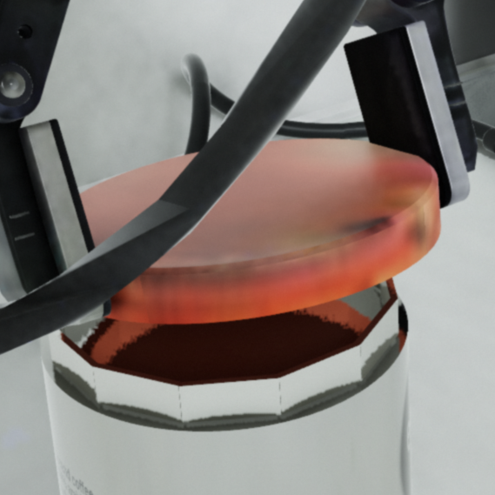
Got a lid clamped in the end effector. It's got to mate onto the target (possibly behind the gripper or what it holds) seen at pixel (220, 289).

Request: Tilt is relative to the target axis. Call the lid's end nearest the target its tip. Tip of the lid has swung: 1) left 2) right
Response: 2
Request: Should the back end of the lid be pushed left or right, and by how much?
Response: Right, 4°
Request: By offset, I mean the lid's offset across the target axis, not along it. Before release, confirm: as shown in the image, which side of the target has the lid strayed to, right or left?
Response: Right
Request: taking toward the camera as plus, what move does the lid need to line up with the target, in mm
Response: +2.8 mm
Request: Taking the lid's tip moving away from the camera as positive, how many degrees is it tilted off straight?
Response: -9°
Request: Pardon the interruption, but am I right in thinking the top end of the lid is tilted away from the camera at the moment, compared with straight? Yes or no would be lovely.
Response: Yes
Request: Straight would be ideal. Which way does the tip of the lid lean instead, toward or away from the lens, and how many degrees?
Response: Toward the lens, 9°
